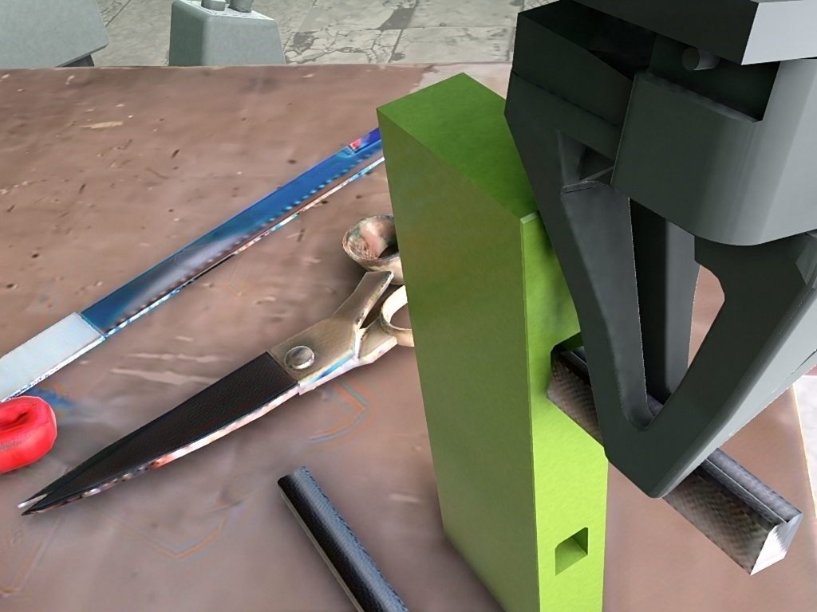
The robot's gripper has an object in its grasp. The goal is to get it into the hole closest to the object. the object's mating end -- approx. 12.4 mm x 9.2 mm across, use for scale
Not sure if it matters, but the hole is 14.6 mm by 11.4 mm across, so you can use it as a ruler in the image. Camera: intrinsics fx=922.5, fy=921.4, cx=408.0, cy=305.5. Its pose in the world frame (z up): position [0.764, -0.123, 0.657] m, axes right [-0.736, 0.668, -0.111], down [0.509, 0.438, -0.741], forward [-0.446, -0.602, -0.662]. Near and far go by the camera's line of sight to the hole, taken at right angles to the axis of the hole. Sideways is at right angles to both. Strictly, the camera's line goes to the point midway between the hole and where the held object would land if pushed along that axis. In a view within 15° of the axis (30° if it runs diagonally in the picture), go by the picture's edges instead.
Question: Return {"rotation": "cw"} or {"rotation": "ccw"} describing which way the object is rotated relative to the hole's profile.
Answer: {"rotation": "cw"}
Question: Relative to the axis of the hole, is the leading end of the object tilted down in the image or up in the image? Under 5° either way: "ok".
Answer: ok
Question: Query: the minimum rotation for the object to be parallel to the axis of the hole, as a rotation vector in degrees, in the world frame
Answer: [-1, 0, -1]
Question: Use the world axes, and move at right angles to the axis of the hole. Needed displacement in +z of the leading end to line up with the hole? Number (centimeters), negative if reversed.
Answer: 0.1
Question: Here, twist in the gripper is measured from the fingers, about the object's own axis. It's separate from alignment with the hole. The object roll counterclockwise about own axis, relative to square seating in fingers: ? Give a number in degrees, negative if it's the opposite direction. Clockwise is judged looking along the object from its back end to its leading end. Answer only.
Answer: 0
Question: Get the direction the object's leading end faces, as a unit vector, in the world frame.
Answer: [-0.17, -0.98, -0.02]
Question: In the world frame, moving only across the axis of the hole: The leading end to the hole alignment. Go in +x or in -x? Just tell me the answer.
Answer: -x
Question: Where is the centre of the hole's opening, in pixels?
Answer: (571, 360)
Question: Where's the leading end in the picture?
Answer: (567, 370)
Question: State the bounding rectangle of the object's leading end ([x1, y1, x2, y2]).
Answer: [545, 344, 588, 397]
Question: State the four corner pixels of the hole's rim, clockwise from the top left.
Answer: (550, 348), (592, 324), (591, 371), (551, 394)
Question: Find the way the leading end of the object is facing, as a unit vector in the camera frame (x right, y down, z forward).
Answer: [-0.53, -0.50, 0.68]
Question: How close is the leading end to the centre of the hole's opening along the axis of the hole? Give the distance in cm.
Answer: 0.1 cm
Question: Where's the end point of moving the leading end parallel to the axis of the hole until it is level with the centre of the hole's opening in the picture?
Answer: (563, 367)
